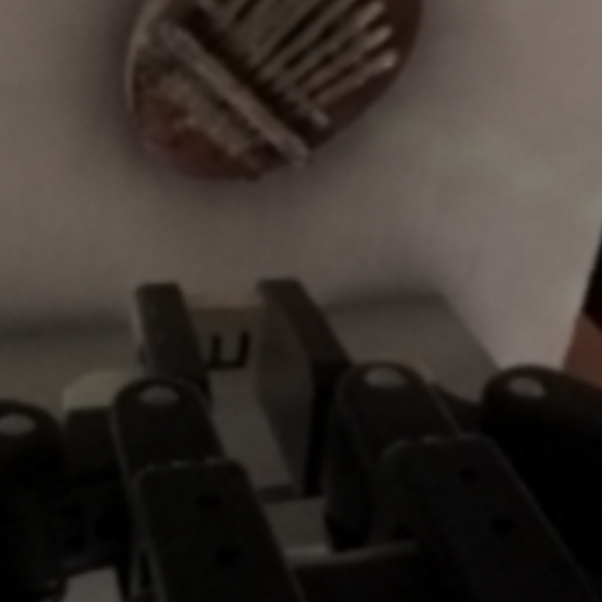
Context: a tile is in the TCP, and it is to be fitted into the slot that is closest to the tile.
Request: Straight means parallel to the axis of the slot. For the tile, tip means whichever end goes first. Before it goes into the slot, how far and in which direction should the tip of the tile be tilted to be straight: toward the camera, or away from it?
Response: 8° toward the camera
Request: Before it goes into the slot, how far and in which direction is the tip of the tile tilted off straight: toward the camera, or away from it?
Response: 8° away from the camera
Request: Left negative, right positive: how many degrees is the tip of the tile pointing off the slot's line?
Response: -4°
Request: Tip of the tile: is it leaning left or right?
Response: Left.
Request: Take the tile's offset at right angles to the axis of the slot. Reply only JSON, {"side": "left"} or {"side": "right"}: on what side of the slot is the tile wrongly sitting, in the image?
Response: {"side": "left"}
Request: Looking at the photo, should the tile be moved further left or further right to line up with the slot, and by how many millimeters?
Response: Further right, 11.3 mm
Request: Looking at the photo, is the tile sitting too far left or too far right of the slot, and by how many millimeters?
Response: Too far left, 11.3 mm
